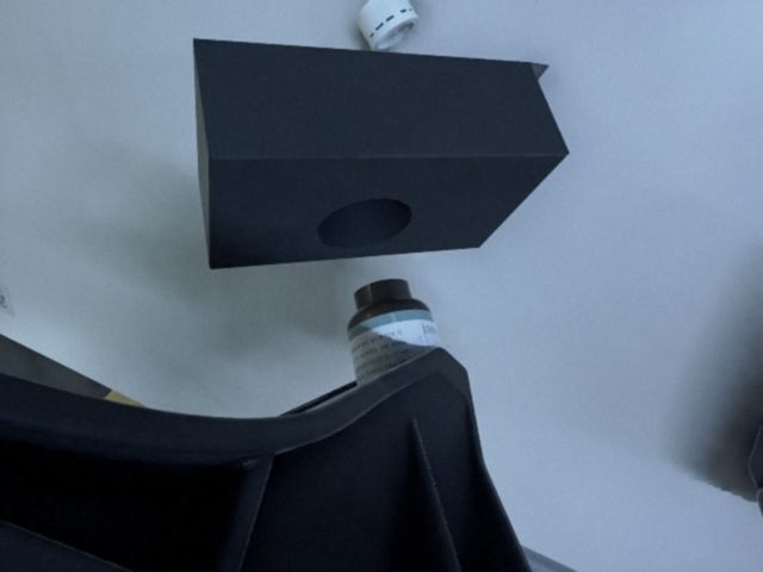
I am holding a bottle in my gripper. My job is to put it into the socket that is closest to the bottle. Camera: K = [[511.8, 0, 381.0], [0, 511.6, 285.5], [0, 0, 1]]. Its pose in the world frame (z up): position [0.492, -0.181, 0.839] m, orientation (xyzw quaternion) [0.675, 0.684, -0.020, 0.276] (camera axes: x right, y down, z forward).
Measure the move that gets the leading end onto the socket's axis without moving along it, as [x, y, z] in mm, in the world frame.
[1.2, -0.4, -1.4]
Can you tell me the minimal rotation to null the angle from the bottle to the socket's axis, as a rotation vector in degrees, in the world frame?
[0, 1, 0]
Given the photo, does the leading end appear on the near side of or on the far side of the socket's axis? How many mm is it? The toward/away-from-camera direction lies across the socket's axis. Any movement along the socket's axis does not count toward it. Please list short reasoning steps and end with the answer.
Leading end at (381, 291), socket at (365, 225)
Gap along the axis ≈ 22.3 mm
Pushed straight in, it lands at (364, 222)
Its miss has a component of 3.0 px to the near side
Scale that way ≈ 1.57 px/mm
Offset = 3.0 / 1.57 = 1.9 mm
Answer: near side, 1.9 mm
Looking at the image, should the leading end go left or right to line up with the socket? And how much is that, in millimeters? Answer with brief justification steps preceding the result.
Leading end at (381, 291), socket at (365, 225)
Gap along the axis ≈ 22.3 mm
Pushed straight in, it lands at (364, 222)
Its miss has a component of 0.5 px left
Scale that way ≈ 3.34 px/mm
Offset = 0.5 / 3.34 = 0.1 mm
Answer: right, 0.1 mm
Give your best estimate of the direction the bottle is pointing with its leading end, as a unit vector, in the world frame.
[-0.73, -0.43, -0.53]
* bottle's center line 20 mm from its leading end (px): (397, 358)
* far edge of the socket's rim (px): (370, 245)
